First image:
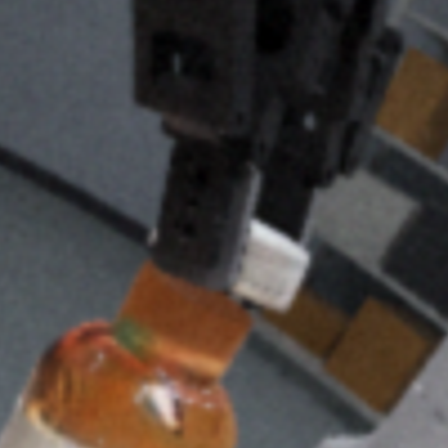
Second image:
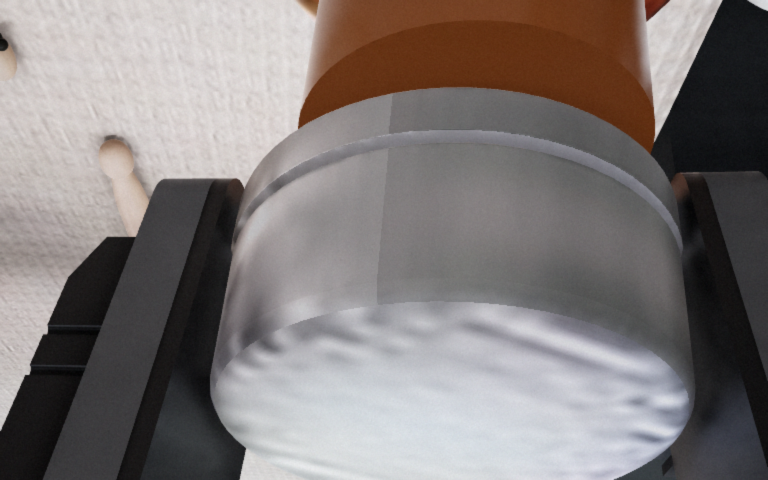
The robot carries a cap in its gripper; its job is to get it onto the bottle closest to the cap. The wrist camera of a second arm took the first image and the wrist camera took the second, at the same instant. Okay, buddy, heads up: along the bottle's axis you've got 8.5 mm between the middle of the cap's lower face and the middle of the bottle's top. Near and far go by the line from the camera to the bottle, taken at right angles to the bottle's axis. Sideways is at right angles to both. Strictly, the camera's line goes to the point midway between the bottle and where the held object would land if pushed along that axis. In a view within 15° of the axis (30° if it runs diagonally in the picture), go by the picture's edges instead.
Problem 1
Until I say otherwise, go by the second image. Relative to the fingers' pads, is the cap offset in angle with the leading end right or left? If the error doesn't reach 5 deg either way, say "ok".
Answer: ok
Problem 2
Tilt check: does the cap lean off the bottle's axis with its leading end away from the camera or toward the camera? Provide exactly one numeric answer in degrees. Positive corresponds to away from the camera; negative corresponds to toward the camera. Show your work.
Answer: Leading end at (453, 240)
10 mm back along its center line: (453, 332)
If it were straight, that would be at (452, 336)
The difference has a component of 3.7 px toward the camera
At about 4.8 px/mm, that's 3.7 / 4.8 = 0.8 mm
Its tail end leans asin(0.8 / 10) = 5° that way, so its leading end points away from the camera
=> 5
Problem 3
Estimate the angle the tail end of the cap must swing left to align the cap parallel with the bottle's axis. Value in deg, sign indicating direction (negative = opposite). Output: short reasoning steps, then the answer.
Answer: Leading end at (453, 240)
10 mm back along its center line: (453, 332)
If it were straight, that would be at (452, 336)
The difference has a component of 1.4 px right
At about 11.28 px/mm, that's 1.4 / 11.28 = 0.1 mm
Its tail end leans asin(0.1 / 10) = 1° that way, so its leading end points left
=> 1
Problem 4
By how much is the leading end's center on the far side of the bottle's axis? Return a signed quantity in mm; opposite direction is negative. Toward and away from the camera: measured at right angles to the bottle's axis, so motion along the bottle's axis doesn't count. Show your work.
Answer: The second image: leading end at (453, 240), bottle at (472, 148)
The first image: leading end at (218, 274), bottle at (199, 291)
Let g be the gap along the axis, d the offset away from the second image's camera, and s the offset to the right in the second image
s ≈ -1.7 mm
In the second image it looks 8.7 mm out along the axis: 0.8 g + 0.6 d + 0.01 s = 8.7
In the first image it looks 2.3 mm across the axis (right is positive): 0.94 d + 0.34 s = 2.3
Solving: g = 8.6 mm, d = 3.1 mm
=> 3.1
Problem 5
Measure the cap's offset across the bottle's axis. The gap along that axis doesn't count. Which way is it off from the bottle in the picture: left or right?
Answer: Left
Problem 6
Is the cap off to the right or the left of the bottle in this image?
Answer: The left
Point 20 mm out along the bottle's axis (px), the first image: (228, 238)
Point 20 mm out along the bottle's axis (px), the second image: (471, 337)
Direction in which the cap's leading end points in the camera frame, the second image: [0.05, -0.81, 0.58]
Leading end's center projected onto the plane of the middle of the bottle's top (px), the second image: (455, 167)
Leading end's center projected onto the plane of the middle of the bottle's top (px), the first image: (206, 297)
